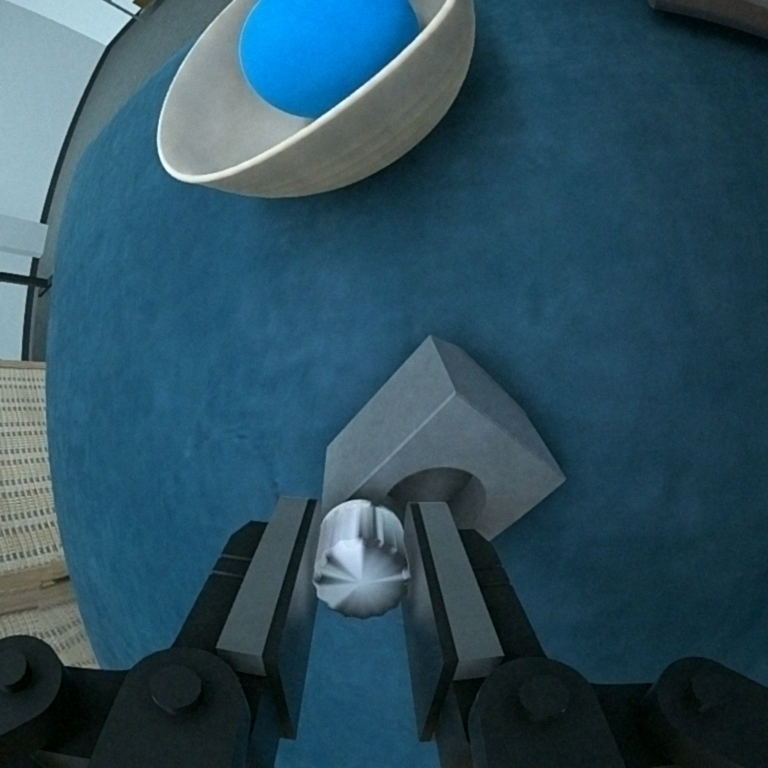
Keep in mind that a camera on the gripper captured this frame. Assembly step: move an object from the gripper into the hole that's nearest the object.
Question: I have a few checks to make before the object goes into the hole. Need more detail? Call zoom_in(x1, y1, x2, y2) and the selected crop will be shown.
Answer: zoom_in(170, 340, 570, 740)
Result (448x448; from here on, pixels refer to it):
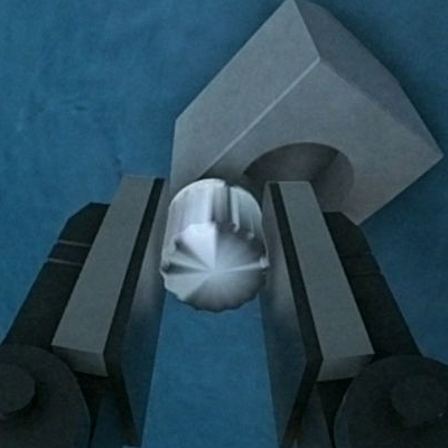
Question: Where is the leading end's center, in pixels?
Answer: [214, 223]
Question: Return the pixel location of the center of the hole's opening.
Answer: [296, 187]
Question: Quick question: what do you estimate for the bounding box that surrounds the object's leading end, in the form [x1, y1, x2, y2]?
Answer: [166, 178, 261, 264]
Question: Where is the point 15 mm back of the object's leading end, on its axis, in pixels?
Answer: [214, 262]
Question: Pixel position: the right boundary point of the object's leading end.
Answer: [261, 217]
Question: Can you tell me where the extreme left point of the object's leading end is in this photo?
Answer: [167, 228]
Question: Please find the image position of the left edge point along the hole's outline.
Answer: [237, 194]
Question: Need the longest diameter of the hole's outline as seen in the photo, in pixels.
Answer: 119 px
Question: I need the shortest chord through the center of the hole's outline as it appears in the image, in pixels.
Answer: 79 px
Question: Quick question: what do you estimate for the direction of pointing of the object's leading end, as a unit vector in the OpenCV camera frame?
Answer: [-0.06, 0.00, 1.00]
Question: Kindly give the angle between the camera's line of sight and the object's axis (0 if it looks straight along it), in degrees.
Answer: 23°
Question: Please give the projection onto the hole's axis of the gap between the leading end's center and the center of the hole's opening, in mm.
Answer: 5.6 mm
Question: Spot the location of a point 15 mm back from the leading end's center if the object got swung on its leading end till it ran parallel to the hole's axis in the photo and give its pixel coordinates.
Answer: [216, 295]
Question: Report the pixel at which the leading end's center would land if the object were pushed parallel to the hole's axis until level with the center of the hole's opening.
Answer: [213, 200]
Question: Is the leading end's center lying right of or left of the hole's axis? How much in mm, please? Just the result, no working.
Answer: left, 15.6 mm
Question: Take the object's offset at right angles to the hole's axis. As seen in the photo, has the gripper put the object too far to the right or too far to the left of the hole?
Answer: It has put it too far to the left.
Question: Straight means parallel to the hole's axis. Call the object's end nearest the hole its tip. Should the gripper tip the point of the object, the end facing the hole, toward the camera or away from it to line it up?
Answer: Toward the camera
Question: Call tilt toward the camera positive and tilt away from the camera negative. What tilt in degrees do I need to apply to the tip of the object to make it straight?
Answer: +28°
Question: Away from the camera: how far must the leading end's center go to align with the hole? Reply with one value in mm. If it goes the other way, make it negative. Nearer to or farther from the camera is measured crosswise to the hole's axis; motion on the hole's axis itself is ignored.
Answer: -1.0
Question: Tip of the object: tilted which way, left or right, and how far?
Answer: 3° to the left
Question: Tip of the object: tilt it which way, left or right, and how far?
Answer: 3° to the right
